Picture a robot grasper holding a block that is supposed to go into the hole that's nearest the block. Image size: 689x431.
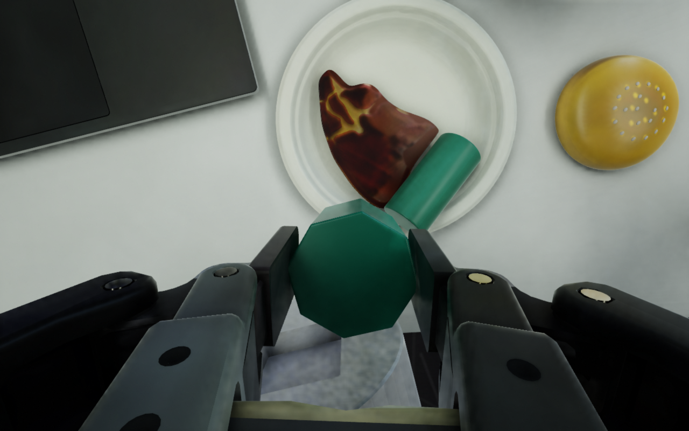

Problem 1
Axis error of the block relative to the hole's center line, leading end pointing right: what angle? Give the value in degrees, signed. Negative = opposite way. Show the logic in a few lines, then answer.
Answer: Leading end at (366, 305)
30 mm back along its center line: (345, 229)
If it were straight, that would be at (345, 229)
The difference has a component of 0.4 px left
At about 2.72 px/mm, that's 0.4 / 2.72 = 0.1 mm
Its tail end leans asin(0.1 / 30) = 0° that way
So: 0
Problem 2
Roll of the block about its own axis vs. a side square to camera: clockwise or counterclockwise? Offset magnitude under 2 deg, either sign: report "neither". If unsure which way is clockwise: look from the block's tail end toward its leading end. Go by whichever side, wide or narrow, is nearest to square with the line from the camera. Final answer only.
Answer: clockwise
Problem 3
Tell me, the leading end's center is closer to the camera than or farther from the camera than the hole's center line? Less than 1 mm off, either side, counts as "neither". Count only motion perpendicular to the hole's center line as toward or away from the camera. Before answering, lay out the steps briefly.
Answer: Leading end at (366, 305), hole at (294, 352)
Gap along the axis ≈ 15.9 mm
Pushed straight in, it lands at (376, 343)
Its miss has a component of 18.4 px closer to the camera
Scale that way ≈ 1.33 px/mm
Offset = 18.4 / 1.33 = 13.8 mm
So: closer
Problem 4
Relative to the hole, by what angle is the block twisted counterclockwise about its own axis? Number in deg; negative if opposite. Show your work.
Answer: Across its leading end, its midline runs from (342, 310) to (390, 299)
Matched to the hole, that would run from (342, 311) to (390, 299)
So it's rolled about 2° clockwise
So: -2
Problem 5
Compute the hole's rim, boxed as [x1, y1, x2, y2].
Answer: [227, 317, 342, 402]
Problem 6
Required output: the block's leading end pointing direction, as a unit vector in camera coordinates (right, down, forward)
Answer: [0.26, 0.96, 0.14]
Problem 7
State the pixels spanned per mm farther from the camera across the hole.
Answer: 1.3
